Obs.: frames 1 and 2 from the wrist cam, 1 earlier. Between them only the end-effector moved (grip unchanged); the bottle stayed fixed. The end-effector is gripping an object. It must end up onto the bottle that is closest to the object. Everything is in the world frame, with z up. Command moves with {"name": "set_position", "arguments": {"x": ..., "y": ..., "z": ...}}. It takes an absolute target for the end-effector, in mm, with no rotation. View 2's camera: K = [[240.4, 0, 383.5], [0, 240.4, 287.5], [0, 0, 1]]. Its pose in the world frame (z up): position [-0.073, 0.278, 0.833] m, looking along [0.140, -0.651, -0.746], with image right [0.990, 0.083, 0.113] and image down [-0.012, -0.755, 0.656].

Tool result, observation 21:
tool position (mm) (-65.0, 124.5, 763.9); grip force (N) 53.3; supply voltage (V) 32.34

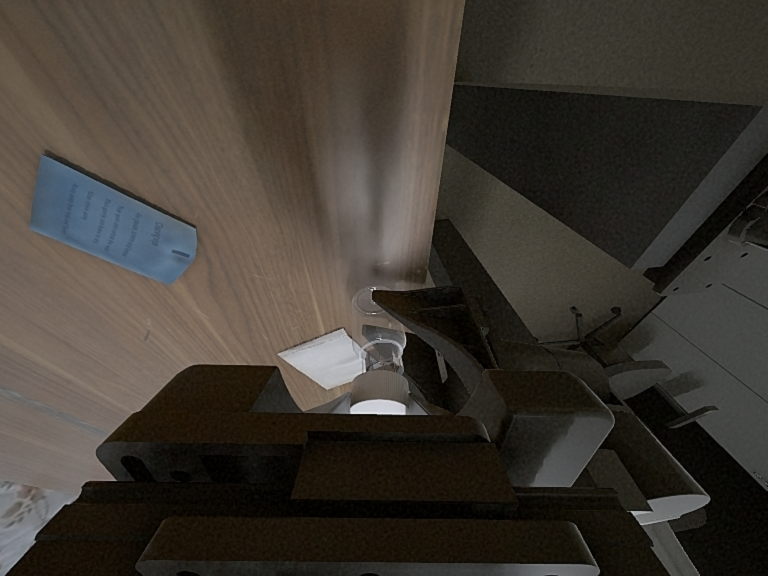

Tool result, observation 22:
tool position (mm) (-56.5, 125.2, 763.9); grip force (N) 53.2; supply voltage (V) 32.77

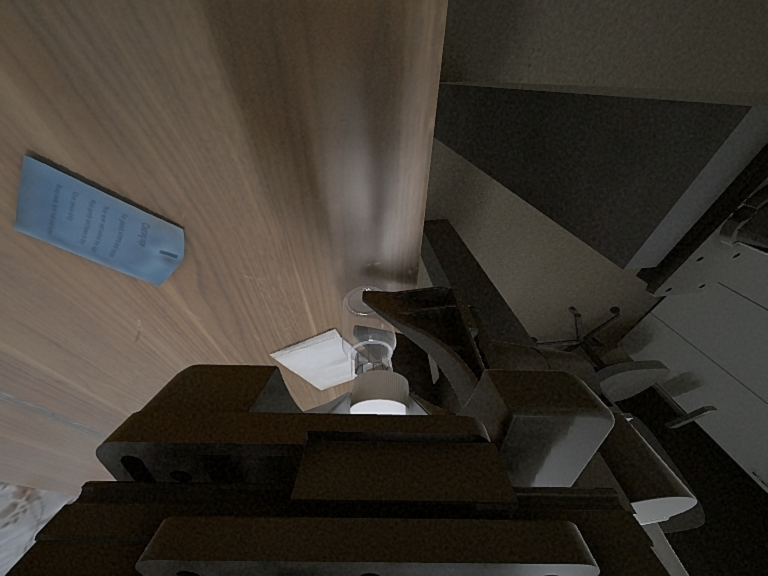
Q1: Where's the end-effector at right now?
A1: (-56.5, 125.2, 763.9)

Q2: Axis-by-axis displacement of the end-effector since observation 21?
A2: (8.5, 0.7, 0.0)

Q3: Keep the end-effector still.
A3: {"name": "set_position", "arguments": {"x": -56.5, "y": 125.2, "z": 763.9}}
